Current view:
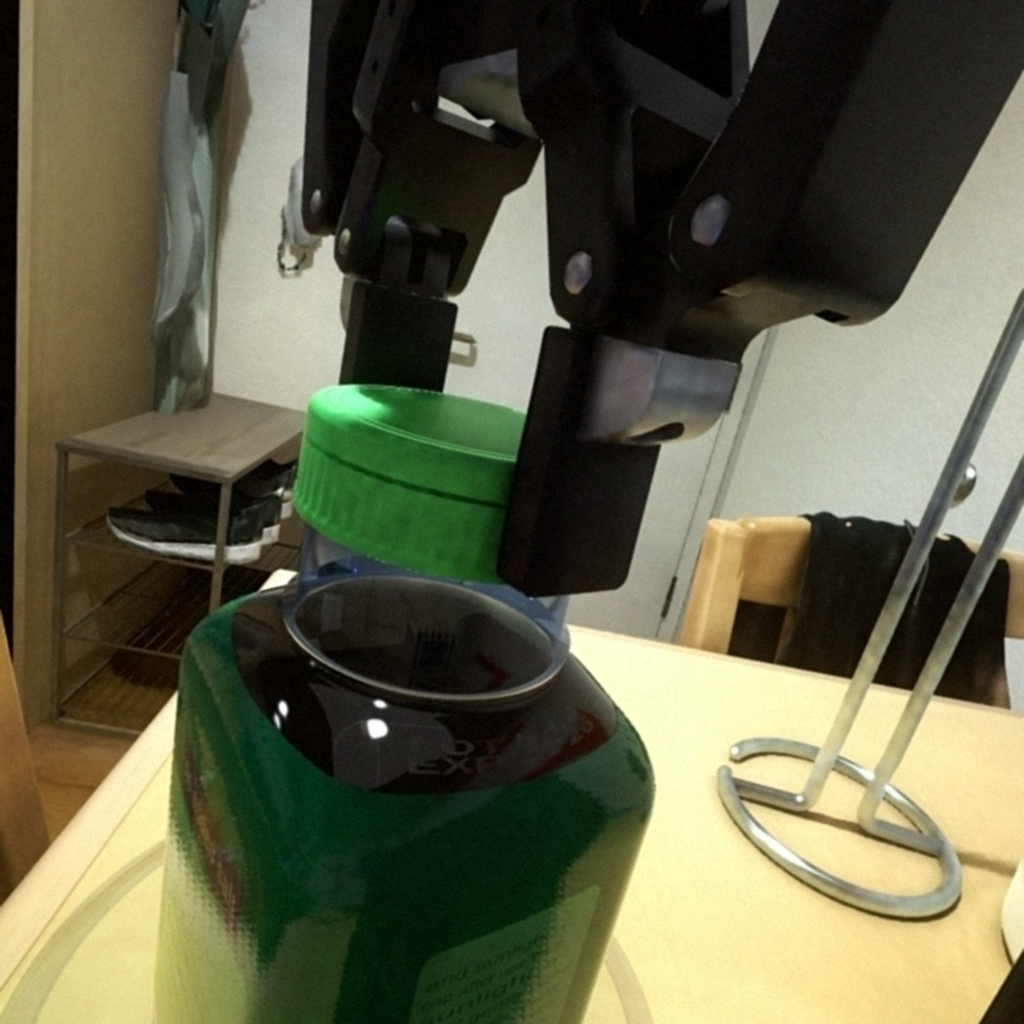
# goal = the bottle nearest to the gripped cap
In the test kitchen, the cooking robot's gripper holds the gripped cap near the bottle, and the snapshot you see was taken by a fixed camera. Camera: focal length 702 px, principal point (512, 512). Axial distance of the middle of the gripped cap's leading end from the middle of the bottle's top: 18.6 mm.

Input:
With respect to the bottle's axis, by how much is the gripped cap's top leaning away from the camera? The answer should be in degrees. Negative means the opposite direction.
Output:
+0.1

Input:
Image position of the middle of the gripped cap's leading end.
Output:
(454, 517)

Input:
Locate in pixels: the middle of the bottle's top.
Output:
(431, 606)

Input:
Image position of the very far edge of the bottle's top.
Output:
(442, 554)

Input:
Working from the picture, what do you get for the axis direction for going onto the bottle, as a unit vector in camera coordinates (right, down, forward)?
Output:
[-0.21, 0.93, 0.29]

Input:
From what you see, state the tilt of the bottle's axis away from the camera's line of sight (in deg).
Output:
64.5

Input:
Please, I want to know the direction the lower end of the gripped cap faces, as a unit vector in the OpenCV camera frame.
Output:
[-0.21, 0.93, 0.29]

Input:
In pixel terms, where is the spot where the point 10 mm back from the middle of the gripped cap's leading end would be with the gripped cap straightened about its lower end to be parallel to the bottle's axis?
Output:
(464, 467)

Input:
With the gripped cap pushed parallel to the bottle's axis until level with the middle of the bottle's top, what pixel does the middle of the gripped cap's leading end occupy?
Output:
(436, 606)
